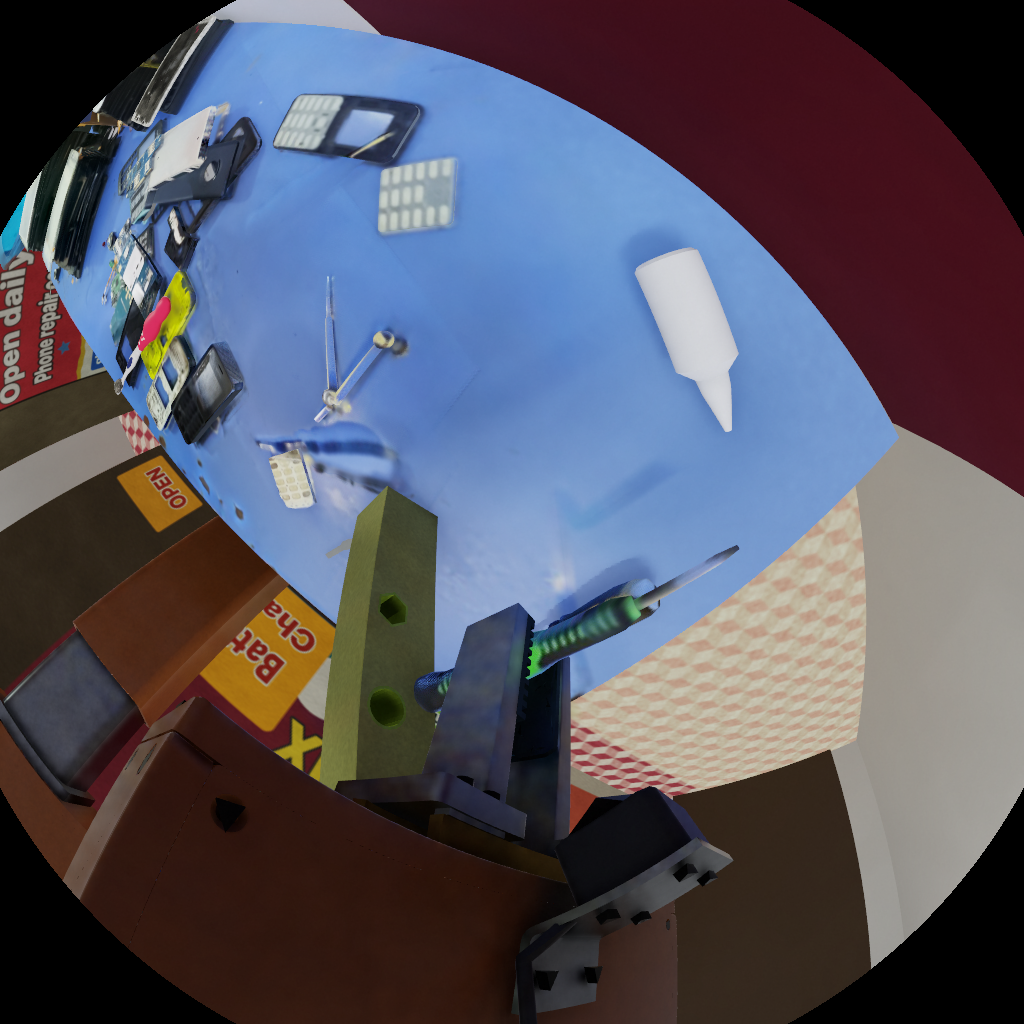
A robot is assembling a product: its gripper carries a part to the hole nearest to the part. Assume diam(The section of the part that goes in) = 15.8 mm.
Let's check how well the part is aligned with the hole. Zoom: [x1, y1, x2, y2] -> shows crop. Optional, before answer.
[350, 660, 460, 770]
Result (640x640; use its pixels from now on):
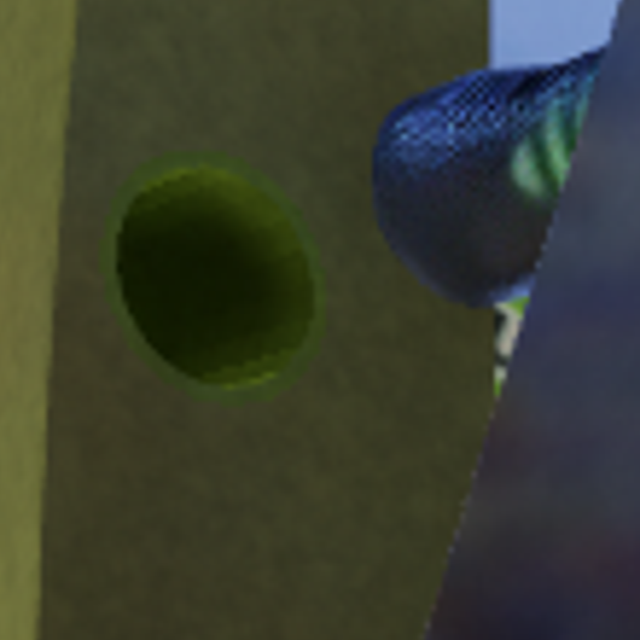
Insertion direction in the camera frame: [-0.74, 0.52, 0.44]
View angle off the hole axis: 35°
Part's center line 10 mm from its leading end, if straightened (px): [516, 177]
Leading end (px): [428, 210]
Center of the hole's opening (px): [217, 276]

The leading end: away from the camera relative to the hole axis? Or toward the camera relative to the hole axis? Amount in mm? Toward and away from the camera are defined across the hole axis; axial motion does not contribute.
Away, 2.9 mm

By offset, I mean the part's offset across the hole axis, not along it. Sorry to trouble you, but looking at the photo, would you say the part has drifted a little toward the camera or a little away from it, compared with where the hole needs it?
away

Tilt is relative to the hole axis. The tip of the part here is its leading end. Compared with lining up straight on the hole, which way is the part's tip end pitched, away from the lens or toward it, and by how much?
Toward the lens, 8°

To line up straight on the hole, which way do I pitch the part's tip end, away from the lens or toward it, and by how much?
Away from the lens, 8°
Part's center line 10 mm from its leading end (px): [530, 173]
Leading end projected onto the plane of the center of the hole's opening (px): [248, 273]
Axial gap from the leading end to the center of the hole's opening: 23.3 mm
